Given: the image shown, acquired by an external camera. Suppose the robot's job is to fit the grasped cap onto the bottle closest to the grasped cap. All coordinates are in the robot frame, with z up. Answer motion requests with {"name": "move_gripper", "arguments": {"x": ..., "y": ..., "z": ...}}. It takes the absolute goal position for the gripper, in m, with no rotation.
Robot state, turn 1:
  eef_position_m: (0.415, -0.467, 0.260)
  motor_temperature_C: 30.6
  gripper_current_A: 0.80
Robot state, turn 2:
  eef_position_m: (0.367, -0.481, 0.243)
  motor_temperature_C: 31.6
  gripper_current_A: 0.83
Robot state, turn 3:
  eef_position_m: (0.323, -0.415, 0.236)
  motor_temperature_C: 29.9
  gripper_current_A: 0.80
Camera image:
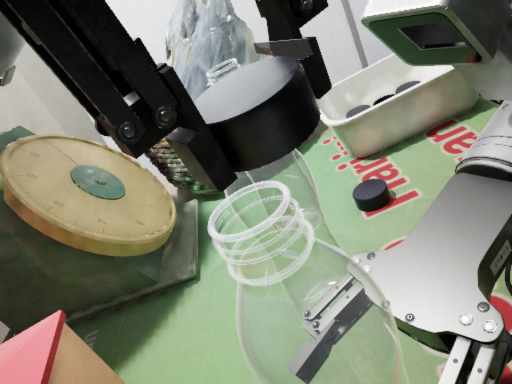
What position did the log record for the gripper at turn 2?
(0.367, -0.481, 0.243)
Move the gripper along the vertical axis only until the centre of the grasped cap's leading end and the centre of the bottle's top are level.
{"name": "move_gripper", "arguments": {"x": 0.323, "y": -0.415, "z": 0.214}}
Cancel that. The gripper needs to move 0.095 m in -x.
{"name": "move_gripper", "arguments": {"x": 0.228, "y": -0.415, "z": 0.236}}
